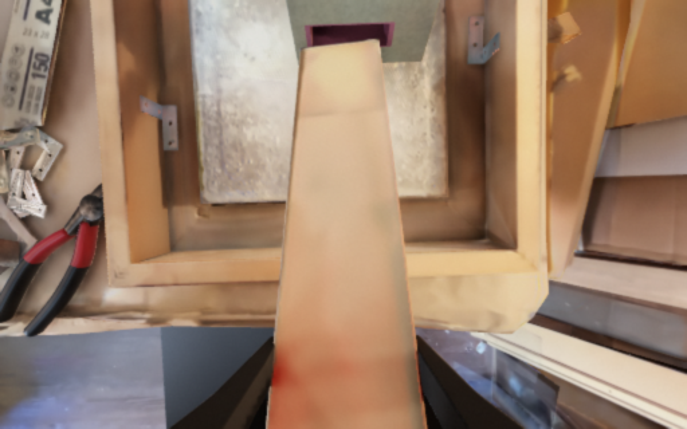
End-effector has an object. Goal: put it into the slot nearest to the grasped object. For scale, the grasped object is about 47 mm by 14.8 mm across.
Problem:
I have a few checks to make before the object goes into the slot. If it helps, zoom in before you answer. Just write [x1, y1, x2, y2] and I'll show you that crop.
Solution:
[190, 0, 520, 330]
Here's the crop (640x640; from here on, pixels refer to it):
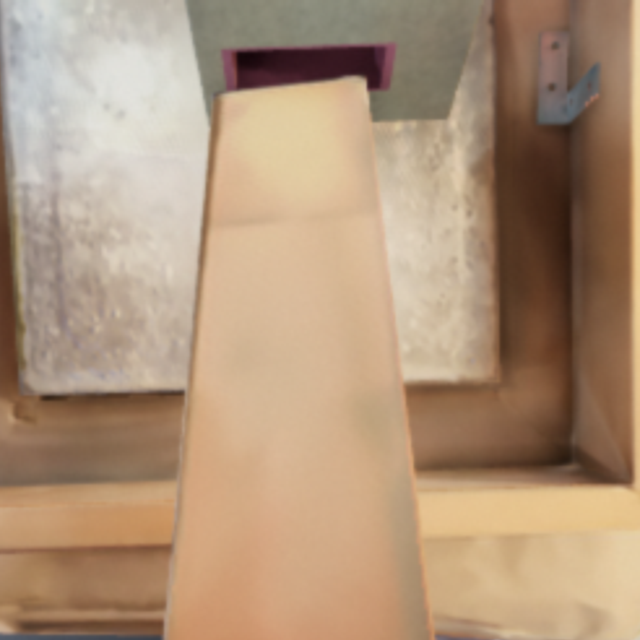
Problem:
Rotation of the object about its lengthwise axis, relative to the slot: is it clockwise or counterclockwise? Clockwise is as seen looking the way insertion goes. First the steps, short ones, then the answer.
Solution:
Across its leading end, its midline runs from (217, 114) to (365, 97)
Matched to the slot, that would run from (216, 107) to (365, 103)
So it's rolled about 5° counterclockwise
=> counterclockwise
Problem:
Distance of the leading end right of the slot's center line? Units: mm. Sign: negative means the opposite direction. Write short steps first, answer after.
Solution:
Leading end at (290, 105), slot at (308, 70)
Gap along the axis ≈ 12.2 mm
Pushed straight in, it lands at (289, 75)
Its miss has a component of 19.6 px left
Scale that way ≈ 3.12 px/mm
Offset = 19.6 / 3.12 = 6.3 mm
=> -6.3
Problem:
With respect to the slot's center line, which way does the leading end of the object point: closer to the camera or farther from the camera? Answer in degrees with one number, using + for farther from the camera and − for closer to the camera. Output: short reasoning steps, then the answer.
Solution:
If it were straight, the object would be seen about 45° from end-on
It's seen about 30° from end-on
Its tail end leans 45 - 30 = 15° closer to the camera, so its leading end points farther from the camera
=> 15
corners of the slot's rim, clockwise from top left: (231, 51), (386, 45), (380, 88), (236, 93)
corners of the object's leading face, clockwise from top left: (212, 91), (365, 73), (365, 119), (222, 135)
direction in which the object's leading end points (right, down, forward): [-0.03, -0.84, 0.54]
